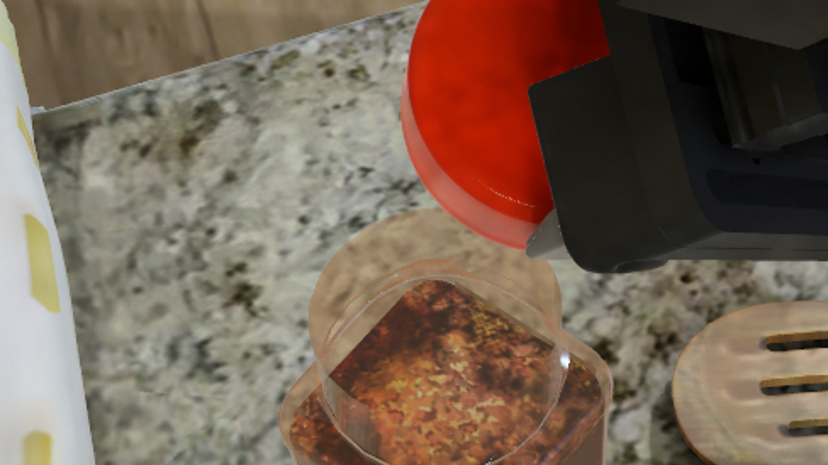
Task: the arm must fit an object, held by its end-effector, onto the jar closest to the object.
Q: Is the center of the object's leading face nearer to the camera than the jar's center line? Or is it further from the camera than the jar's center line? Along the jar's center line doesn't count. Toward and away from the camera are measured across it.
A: further
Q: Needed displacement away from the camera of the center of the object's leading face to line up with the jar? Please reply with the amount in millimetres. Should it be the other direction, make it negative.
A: -26.7
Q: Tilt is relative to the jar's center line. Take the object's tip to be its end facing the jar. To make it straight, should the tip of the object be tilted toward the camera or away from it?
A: The tip should be tilted 23° toward the camera.
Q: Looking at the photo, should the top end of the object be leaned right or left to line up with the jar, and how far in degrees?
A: Left, 6°
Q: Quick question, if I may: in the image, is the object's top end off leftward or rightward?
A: It is off 6° rightward.
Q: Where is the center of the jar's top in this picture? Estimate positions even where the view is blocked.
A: (434, 308)
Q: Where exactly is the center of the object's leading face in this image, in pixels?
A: (547, 111)
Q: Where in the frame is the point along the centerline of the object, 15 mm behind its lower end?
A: (558, 85)
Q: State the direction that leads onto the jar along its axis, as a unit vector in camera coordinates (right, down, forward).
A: [0.08, 0.55, 0.83]
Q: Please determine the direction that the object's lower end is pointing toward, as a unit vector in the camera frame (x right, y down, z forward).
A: [-0.04, 0.18, 0.98]
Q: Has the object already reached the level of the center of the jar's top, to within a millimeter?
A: no
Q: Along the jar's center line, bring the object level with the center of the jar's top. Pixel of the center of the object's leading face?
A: (548, 193)
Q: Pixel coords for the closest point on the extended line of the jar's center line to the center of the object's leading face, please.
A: (425, 230)
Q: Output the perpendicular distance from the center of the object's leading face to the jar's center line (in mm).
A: 36.3
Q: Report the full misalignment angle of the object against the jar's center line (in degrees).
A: 24
